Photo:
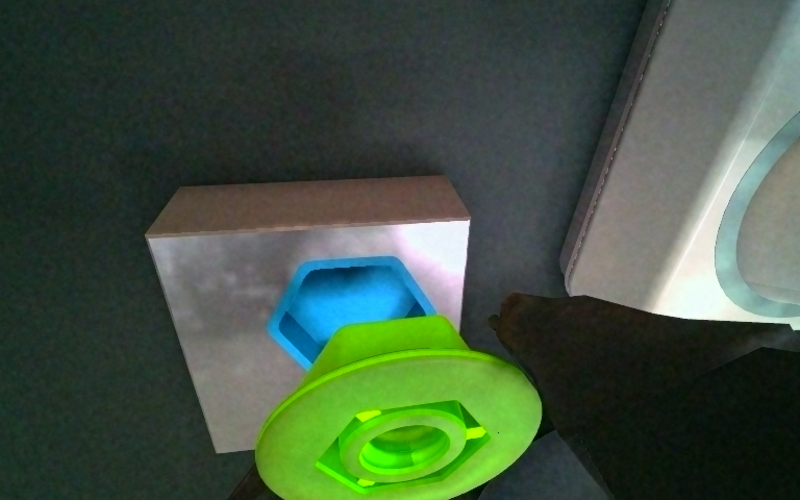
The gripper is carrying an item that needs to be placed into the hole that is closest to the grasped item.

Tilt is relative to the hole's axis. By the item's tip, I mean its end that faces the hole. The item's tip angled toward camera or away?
toward
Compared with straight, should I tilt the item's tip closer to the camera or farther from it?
Farther from the camera.
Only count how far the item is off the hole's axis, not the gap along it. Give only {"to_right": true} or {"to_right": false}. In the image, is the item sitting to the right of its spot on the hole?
{"to_right": true}
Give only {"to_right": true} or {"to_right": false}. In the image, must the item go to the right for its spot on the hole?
{"to_right": false}
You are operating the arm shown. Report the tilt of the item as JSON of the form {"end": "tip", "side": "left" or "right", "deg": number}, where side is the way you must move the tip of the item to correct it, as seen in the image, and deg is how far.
{"end": "tip", "side": "right", "deg": 2}
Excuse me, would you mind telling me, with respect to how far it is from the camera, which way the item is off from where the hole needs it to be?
Too near the camera
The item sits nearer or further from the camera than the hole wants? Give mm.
Nearer, 5.2 mm.
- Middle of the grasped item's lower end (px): (391, 374)
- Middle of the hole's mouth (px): (353, 322)
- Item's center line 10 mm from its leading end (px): (402, 437)
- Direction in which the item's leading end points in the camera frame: [-0.17, -0.61, 0.78]
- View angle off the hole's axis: 40 degrees
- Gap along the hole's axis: 19.1 mm
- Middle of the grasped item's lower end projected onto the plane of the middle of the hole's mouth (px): (379, 297)
